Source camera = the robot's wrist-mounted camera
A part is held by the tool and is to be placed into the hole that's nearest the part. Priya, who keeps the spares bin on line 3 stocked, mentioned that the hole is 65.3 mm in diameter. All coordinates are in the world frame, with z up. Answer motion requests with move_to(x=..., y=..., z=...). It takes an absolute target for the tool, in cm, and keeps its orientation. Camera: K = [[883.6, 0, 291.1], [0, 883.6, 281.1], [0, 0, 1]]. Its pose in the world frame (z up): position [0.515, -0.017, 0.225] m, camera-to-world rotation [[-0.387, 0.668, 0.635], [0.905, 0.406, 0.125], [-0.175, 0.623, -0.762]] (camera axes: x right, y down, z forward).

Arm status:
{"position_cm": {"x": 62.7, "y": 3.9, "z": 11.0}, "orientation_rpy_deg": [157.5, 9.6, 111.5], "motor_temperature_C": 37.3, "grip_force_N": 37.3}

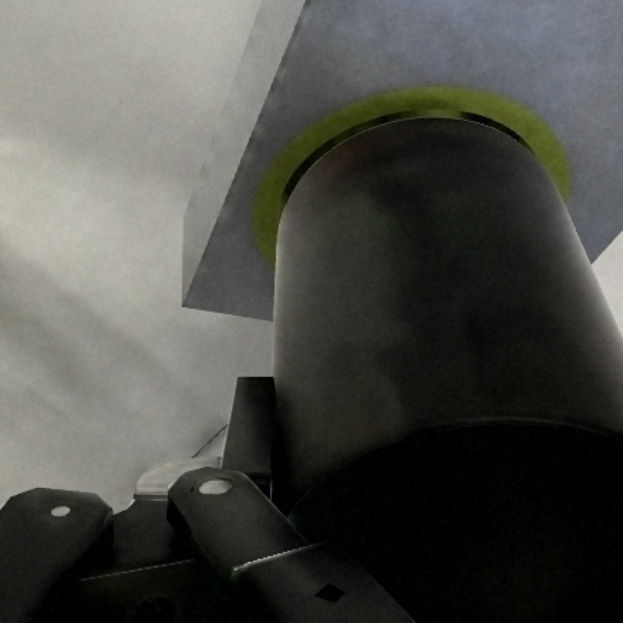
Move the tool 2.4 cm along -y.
move_to(x=62.7, y=1.5, z=11.0)
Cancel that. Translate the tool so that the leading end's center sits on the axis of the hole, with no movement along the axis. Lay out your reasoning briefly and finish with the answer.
Now at {"x": 62.7, "y": 3.9, "z": 11.0}
Move by {"x": 0.7, "y": 0.4, "z": -0.2}
x: 62.7 + 0.7 = 63.4
y: 3.9 + 0.4 = 4.3
z: 11.0 - 0.2 = 10.8
Answer: move_to(x=63.4, y=4.3, z=10.8)
